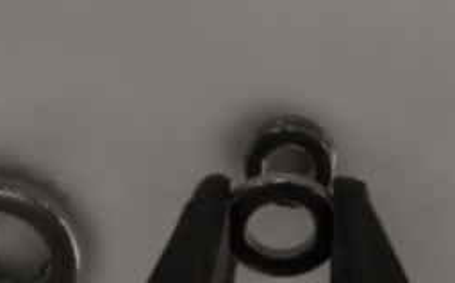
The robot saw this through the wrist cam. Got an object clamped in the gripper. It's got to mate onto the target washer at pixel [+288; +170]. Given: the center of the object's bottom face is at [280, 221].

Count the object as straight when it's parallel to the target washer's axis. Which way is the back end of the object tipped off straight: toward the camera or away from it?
The back end is tipped away from the camera.

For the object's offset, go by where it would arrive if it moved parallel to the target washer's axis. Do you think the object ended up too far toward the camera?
Yes

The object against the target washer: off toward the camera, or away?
toward the camera

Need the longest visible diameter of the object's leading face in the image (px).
122 px

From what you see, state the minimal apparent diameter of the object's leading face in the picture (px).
97 px

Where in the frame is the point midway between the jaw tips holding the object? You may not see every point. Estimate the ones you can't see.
[281, 201]

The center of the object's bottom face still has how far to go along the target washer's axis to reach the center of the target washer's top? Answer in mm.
29.6 mm

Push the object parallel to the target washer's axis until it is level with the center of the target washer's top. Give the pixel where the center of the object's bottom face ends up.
[292, 123]

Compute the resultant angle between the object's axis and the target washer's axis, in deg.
7.2°
